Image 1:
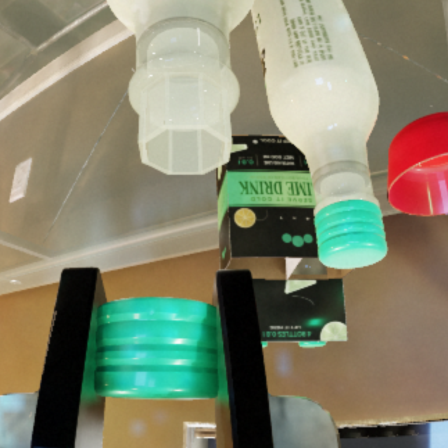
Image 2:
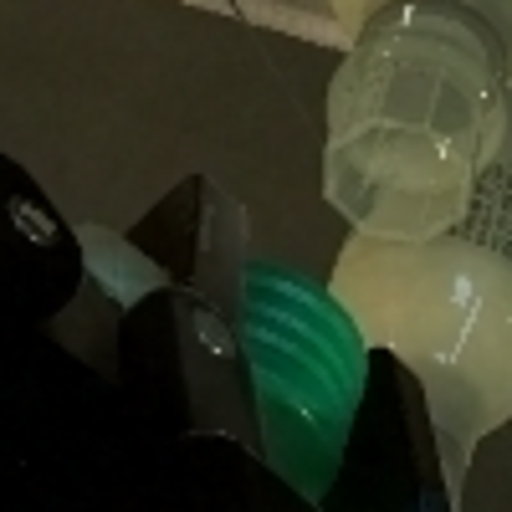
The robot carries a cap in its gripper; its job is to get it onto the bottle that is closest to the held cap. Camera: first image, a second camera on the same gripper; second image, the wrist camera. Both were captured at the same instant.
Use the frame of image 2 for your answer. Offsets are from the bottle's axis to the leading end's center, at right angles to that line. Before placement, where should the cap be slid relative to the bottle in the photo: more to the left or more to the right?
It should be slid more to the right.
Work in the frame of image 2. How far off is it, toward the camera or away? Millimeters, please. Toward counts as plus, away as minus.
-4.9 mm
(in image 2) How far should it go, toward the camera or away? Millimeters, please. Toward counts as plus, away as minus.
+4.9 mm
